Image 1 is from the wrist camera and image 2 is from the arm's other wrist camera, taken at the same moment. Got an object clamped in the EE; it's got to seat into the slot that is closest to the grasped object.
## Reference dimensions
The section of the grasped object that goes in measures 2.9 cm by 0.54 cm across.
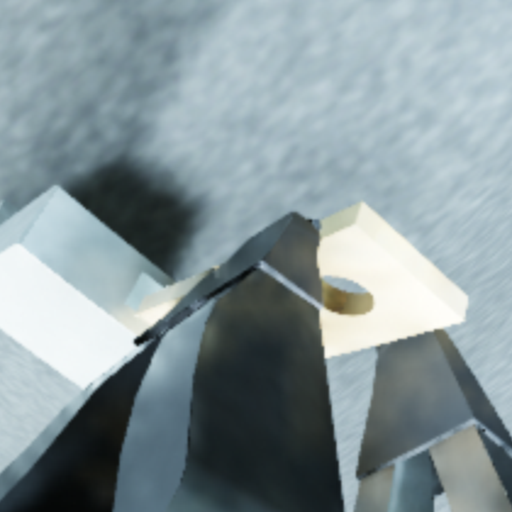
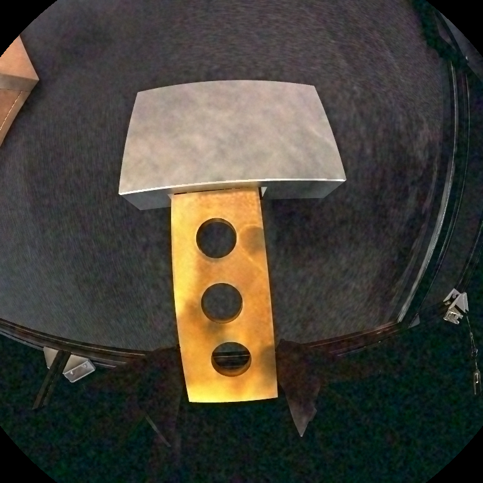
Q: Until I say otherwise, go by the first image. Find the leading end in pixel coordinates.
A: (185, 339)
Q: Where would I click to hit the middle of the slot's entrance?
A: (187, 328)
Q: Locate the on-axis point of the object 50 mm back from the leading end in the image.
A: (333, 293)
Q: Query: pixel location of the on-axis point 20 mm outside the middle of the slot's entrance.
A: (238, 311)
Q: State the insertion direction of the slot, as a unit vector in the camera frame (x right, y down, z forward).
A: [-0.64, 0.43, 0.63]
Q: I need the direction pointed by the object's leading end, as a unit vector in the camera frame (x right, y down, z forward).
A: [-0.65, 0.43, 0.63]
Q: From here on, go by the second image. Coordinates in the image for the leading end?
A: (214, 192)
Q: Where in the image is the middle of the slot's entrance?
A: (217, 194)
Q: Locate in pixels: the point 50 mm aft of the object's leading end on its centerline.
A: (226, 345)
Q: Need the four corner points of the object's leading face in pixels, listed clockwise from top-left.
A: (171, 193), (258, 187), (256, 193), (175, 199)
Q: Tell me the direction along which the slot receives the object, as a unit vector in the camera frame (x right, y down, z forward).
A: [-0.09, -0.99, 0.14]
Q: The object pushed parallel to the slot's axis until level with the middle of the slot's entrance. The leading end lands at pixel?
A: (214, 191)
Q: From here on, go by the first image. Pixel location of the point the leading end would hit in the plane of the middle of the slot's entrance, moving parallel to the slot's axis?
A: (185, 339)
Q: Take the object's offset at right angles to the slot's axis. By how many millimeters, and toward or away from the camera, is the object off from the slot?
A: 1.8 mm toward the camera.
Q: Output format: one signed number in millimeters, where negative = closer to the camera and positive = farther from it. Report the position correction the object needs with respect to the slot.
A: 1.8
